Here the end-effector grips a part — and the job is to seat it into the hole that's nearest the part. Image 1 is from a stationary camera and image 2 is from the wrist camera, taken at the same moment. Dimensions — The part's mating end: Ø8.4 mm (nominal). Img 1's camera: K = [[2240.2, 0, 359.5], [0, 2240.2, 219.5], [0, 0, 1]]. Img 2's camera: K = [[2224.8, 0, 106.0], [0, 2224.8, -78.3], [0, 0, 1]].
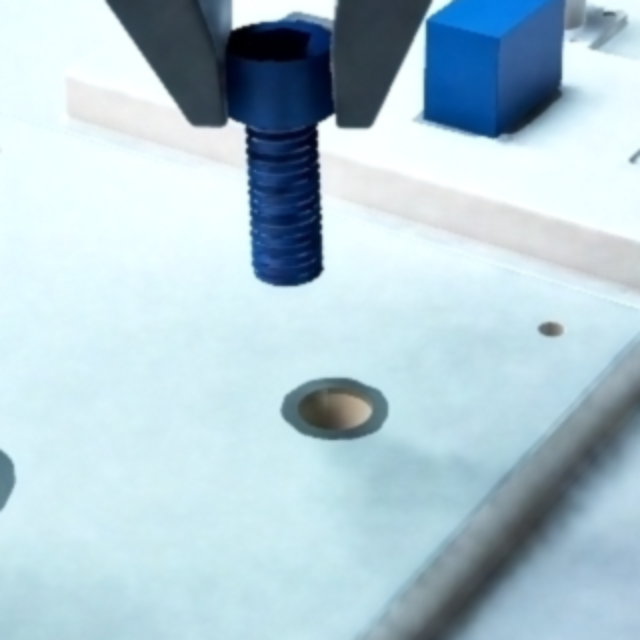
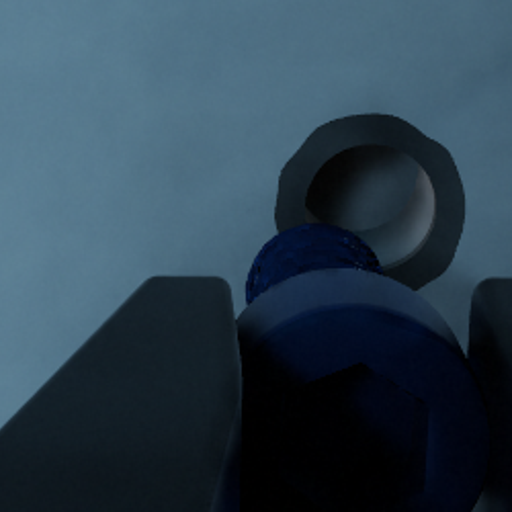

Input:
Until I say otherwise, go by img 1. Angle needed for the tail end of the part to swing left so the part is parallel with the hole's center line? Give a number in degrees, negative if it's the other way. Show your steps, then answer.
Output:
Leading end at (287, 270)
20 mm back along its center line: (281, 108)
If it were straight, that would be at (284, 114)
The difference has a component of 2.6 px left
At about 9.11 px/mm, that's 2.6 / 9.11 = 0.3 mm
Its tail end leans asin(0.3 / 20) = 1° that way, so its leading end points right
Answer: -1
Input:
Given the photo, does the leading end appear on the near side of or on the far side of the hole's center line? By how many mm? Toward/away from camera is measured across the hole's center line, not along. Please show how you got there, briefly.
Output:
Img 1: leading end at (287, 270), hole at (335, 408)
Img 2: leading end at (315, 290), hole at (370, 208)
Let g be the gap along the axis, d the offset away from img 1's camera, and s the offset to the right in img 1
s ≈ -5.3 mm
In img 1 it looks 15.7 mm out along the axis: 0.82 g + 0.57 d + 0.01 s = 15.7
In img 2 it looks 3.3 mm out along the axis: 0.29 g - 0.91 d + 0.3 s = 3.3
Solving: g = 18.8 mm, d = 0.6 mm
Answer: Far side, 0.6 mm
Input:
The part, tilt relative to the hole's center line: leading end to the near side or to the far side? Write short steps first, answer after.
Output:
Leading end at (287, 270)
20 mm back along its center line: (281, 108)
If it were straight, that would be at (284, 114)
The difference has a component of 6.6 px to the far side
At about 4.16 px/mm, that's 6.6 / 4.16 = 1.6 mm
Its tail end leans asin(1.6 / 20) = 5° that way, so its leading end points to the near side
Answer: Near side
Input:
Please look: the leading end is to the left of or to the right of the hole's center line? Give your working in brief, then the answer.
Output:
Leading end at (287, 270), hole at (335, 408)
Gap along the axis ≈ 18.8 mm
Pushed straight in, it lands at (290, 406)
Its miss has a component of 44.5 px left
Scale that way ≈ 8.47 px/mm
Offset = 44.5 / 8.47 = 5.3 mm
Answer: Left
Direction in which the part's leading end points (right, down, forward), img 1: [0.02, 0.90, 0.43]
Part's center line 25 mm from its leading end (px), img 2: (349, 411)
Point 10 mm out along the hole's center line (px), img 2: (387, 251)
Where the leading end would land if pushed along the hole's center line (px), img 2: (291, 204)
